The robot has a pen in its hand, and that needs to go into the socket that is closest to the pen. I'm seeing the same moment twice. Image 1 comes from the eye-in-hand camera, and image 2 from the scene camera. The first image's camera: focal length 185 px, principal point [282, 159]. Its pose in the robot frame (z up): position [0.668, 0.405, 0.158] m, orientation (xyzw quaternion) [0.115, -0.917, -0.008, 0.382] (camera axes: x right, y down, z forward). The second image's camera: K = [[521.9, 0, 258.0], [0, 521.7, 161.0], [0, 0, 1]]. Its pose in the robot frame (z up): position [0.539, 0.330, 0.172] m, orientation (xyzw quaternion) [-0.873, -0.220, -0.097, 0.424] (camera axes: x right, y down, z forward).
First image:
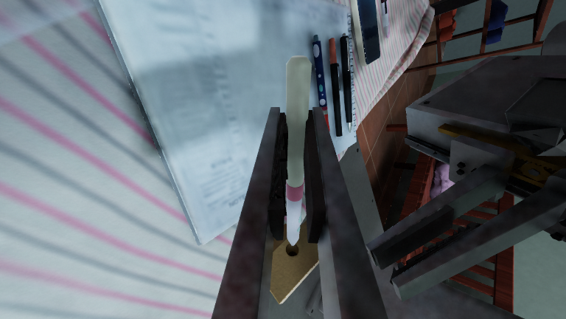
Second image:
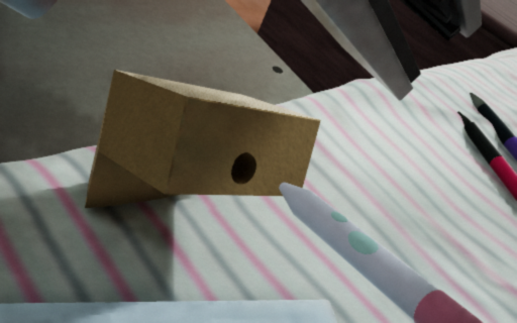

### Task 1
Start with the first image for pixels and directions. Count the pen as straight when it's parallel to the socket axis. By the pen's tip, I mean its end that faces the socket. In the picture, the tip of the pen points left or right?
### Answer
left

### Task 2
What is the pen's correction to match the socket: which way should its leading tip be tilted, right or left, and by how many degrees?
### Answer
Right, 2 degrees

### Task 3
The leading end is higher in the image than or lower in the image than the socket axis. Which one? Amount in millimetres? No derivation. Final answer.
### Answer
higher, 0.1 mm

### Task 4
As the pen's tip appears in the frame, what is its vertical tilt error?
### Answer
Tip tilted down

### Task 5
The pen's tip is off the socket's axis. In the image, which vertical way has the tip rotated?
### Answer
Down
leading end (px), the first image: [292, 243]
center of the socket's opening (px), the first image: [292, 249]
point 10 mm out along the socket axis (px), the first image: [292, 247]
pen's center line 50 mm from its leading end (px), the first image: [294, 207]
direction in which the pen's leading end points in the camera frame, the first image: [0.02, 0.75, 0.66]
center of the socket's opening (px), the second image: [244, 168]
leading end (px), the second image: [283, 186]
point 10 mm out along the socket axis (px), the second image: [263, 177]
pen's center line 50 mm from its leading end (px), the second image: [391, 276]
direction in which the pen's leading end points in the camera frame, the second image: [-0.49, -0.40, 0.78]
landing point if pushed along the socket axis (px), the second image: [243, 167]
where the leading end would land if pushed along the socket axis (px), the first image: [293, 249]

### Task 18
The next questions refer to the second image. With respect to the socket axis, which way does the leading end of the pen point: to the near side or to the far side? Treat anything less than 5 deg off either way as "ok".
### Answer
far side

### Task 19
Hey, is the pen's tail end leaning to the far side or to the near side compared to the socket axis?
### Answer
near side
